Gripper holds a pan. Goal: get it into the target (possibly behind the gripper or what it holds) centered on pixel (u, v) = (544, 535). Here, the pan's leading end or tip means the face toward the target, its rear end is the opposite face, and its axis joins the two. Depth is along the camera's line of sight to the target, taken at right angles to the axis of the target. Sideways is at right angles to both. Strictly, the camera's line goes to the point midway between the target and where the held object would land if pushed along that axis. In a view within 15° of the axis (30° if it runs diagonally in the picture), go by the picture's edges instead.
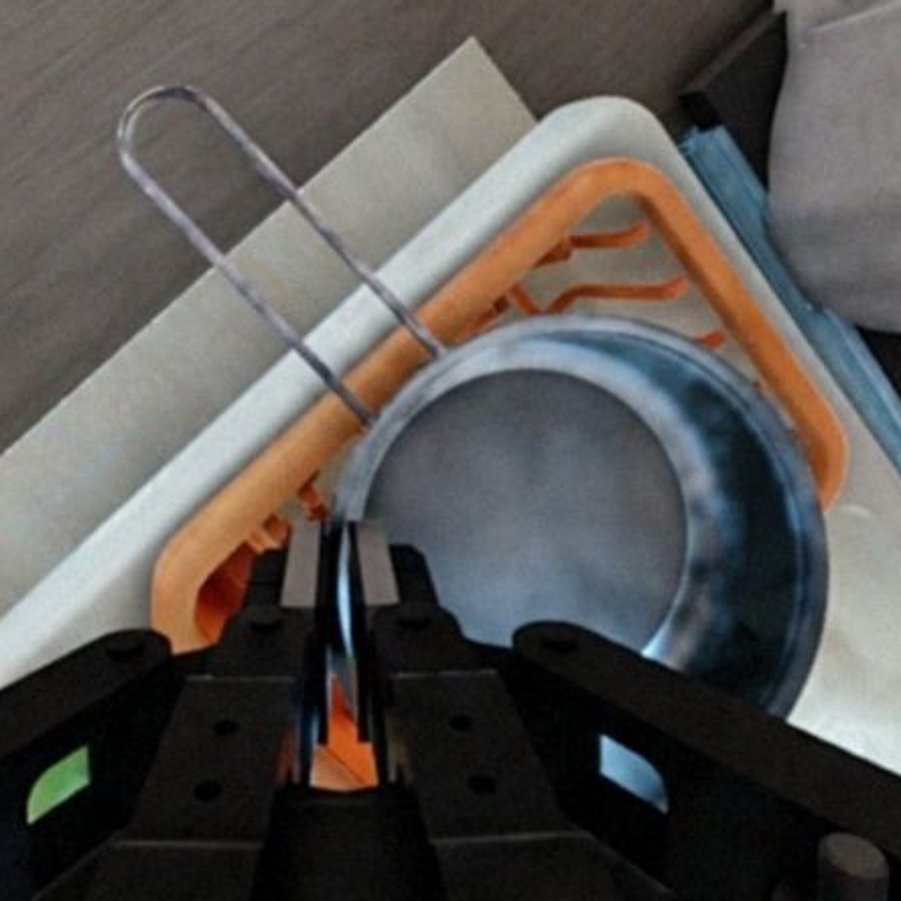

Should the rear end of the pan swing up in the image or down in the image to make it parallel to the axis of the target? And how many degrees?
Down, 1.2°
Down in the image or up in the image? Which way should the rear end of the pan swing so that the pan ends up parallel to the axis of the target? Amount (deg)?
Down, 1.2°
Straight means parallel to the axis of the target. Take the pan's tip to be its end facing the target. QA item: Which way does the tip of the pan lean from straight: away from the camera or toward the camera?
The tip leans 10.6° away from the camera.
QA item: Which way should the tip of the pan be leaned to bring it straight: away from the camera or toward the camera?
The tip should be leaned 10.6° toward the camera.
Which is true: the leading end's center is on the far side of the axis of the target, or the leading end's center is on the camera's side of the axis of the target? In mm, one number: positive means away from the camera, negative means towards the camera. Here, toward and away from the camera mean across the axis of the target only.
-10.4
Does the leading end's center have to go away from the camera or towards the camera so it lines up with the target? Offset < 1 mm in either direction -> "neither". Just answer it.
Away
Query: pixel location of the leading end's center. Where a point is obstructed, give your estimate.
(526, 536)
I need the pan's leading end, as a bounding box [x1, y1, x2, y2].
[335, 344, 708, 731]
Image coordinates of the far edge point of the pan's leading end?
(674, 646)
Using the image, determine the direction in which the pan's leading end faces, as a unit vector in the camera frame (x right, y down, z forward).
[-0.11, 0.02, 0.99]
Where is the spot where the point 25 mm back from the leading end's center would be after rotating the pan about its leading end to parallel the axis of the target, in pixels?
(589, 585)
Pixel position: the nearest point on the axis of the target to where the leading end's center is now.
(565, 551)
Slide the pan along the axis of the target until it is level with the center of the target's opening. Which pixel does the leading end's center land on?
(506, 521)
